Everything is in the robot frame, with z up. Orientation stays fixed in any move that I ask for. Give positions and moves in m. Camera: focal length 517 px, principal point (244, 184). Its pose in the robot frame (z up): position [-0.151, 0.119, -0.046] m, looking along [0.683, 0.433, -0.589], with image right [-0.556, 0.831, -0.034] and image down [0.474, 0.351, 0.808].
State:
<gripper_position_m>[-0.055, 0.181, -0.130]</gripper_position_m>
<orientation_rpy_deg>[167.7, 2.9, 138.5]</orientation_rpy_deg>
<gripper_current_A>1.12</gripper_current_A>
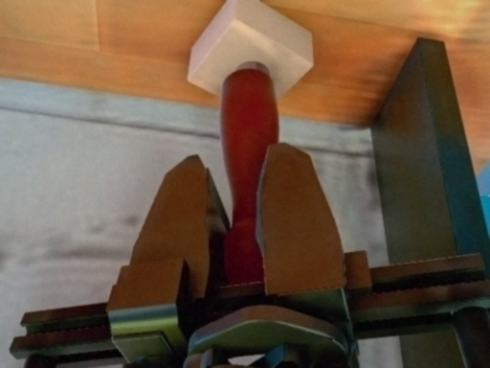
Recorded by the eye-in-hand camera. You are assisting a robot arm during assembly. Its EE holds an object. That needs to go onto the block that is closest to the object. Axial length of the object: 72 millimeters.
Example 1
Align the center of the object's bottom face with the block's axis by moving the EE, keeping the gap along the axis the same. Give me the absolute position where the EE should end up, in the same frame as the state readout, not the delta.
[-0.059, 0.179, -0.130]
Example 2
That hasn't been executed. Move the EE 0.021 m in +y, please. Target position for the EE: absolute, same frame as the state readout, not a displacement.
[-0.055, 0.202, -0.130]
